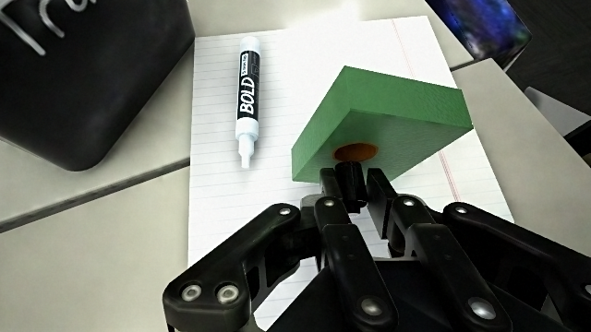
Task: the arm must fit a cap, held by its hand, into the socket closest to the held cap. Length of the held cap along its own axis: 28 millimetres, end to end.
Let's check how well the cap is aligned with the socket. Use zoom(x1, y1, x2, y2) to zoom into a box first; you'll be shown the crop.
zoom(310, 120, 420, 230)
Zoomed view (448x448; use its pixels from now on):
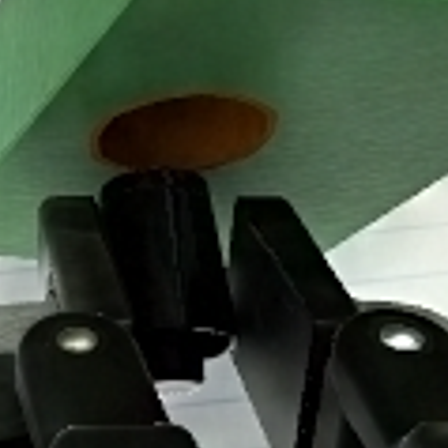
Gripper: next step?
Shift the cap 4.5 mm to the right and 11.0 mm nearer to the camera. Then guide it straight in.
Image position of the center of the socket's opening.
x=181, y=135
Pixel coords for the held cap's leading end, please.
x=153, y=188
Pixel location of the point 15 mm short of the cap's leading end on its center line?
x=162, y=291
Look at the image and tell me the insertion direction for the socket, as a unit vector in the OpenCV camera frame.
[-0.03, -0.91, 0.41]
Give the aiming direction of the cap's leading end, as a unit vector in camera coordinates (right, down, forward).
[-0.01, -0.92, 0.40]
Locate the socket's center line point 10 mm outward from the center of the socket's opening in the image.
x=190, y=206
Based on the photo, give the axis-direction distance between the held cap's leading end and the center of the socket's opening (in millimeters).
2.1 mm
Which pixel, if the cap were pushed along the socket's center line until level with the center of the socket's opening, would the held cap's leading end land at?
x=151, y=174
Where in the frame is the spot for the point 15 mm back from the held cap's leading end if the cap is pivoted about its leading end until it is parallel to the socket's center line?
x=164, y=290
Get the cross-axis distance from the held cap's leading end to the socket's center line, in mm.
11.9 mm
